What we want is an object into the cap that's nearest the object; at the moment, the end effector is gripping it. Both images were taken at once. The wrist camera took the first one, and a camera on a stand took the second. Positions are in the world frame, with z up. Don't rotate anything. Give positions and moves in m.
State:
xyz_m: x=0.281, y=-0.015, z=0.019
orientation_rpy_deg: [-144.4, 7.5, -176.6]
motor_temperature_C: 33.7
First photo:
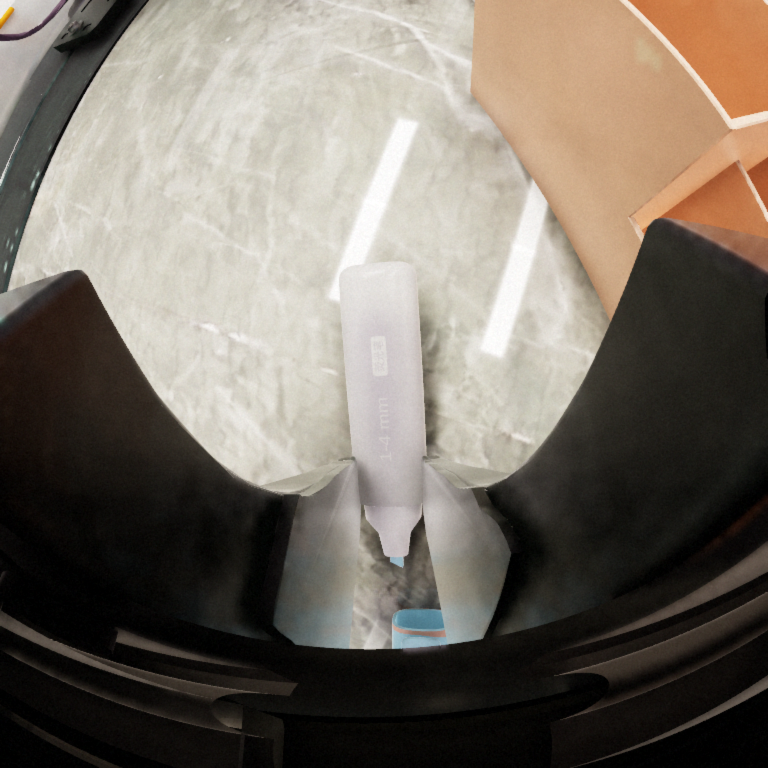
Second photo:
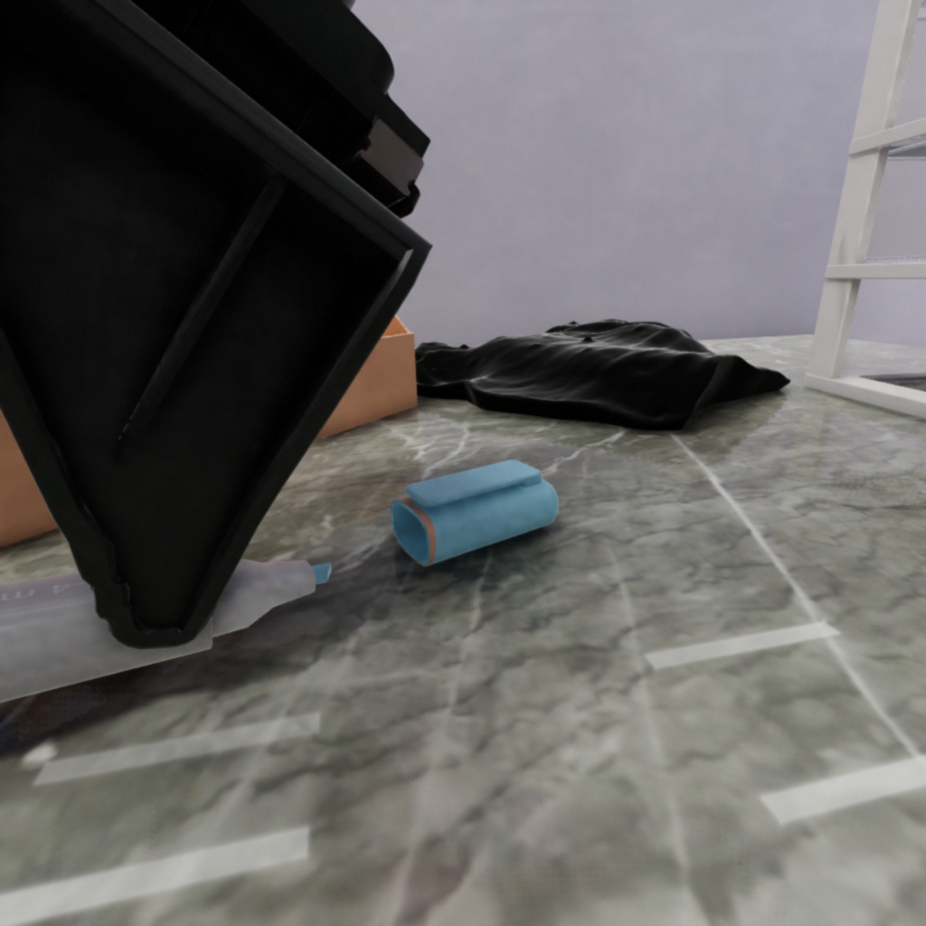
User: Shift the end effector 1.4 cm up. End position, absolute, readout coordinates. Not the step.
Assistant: x=0.281, y=-0.015, z=0.033
